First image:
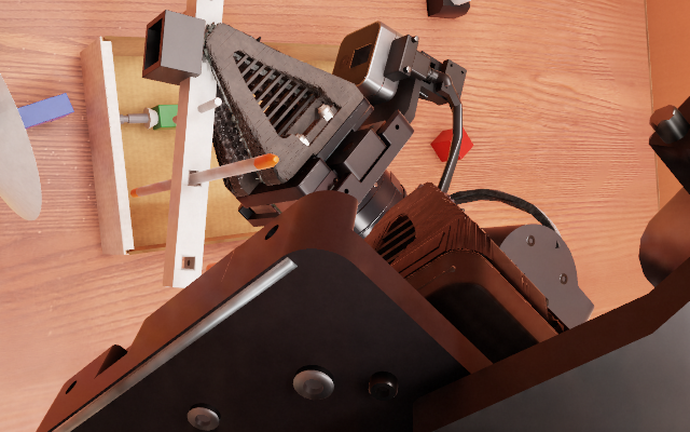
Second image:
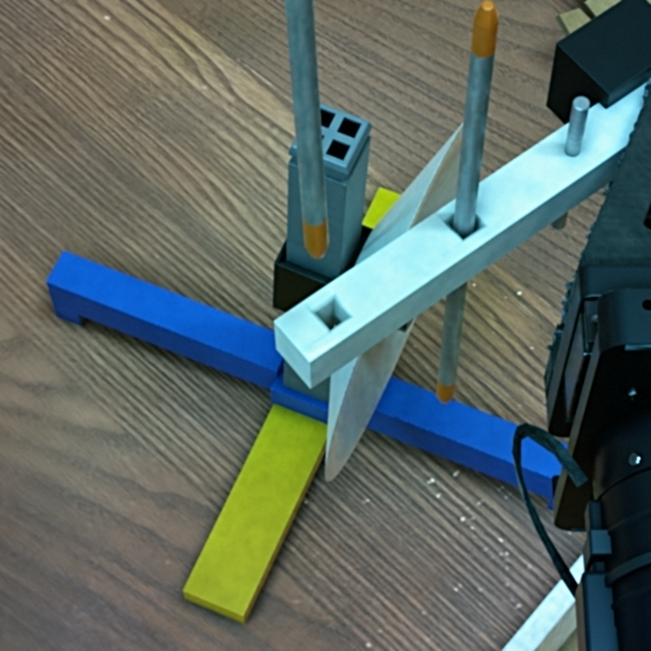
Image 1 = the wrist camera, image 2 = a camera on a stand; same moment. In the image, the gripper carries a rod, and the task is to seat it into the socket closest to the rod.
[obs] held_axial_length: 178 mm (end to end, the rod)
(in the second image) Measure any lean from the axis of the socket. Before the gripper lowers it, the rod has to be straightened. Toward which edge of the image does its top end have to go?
Right
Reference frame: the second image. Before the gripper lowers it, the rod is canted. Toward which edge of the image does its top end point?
Left
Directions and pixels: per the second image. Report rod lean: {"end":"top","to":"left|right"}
{"end":"top","to":"left"}
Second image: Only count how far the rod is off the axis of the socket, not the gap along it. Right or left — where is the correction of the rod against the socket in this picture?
Right
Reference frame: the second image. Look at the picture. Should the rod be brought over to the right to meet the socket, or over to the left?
right
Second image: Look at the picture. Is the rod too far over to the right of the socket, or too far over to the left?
left
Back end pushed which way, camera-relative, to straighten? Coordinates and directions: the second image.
Toward the camera.
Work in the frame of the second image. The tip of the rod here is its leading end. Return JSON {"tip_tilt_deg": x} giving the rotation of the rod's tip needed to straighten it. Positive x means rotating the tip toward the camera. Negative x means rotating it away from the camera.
{"tip_tilt_deg": -7}
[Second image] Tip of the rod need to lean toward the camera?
No
